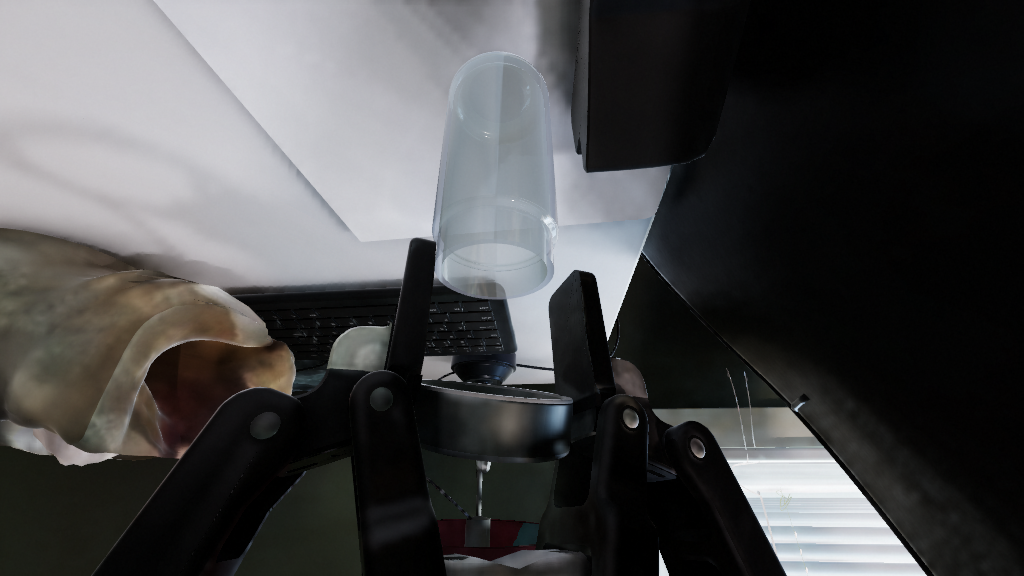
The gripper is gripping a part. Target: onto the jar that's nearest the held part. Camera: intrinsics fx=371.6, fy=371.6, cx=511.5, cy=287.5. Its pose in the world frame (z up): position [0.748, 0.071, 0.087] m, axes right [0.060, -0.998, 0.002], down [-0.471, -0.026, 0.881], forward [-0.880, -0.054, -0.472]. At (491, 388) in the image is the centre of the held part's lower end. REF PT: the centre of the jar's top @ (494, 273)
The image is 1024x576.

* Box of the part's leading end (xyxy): [408, 379, 573, 400]
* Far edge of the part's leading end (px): (493, 384)
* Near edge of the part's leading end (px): (488, 394)
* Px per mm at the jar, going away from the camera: 1.6
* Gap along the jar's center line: 36.9 mm
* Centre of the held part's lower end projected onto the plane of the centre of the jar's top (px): (494, 272)
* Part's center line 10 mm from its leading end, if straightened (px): (490, 427)
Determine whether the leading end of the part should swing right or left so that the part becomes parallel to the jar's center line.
Left
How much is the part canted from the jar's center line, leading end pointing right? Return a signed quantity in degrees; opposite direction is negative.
6
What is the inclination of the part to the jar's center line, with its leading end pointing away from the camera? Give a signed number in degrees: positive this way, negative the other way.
-16
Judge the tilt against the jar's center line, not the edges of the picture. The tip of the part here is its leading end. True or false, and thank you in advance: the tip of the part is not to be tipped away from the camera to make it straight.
False
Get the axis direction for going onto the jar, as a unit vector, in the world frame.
[0.00, 0.00, -1.00]
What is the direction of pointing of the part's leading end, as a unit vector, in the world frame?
[0.28, -0.10, -0.95]
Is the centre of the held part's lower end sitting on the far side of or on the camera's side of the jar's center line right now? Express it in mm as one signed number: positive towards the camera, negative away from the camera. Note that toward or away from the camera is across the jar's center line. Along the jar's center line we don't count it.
0.7
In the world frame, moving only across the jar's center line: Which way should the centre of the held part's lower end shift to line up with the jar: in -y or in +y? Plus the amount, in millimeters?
-y, 0.1 mm
